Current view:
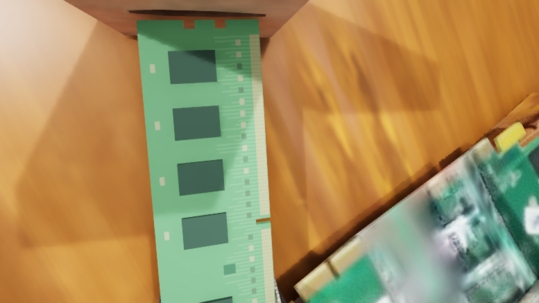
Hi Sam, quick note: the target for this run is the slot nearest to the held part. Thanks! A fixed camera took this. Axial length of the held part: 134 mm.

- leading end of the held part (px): [199, 19]
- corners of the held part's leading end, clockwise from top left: [136, 18], [258, 19], [257, 20], [137, 20]
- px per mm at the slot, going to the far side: 1.0
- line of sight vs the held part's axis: 78 degrees
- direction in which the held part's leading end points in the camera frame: [-0.04, -1.00, -0.06]
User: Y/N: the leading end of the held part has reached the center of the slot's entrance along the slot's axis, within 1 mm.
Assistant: yes
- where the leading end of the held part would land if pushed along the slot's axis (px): [199, 15]
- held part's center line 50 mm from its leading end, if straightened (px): [206, 211]
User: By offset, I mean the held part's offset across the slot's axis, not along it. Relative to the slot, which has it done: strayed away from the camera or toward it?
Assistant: away
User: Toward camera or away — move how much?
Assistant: 2.0 mm toward the camera.
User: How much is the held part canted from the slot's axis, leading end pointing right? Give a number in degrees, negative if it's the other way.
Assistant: -1
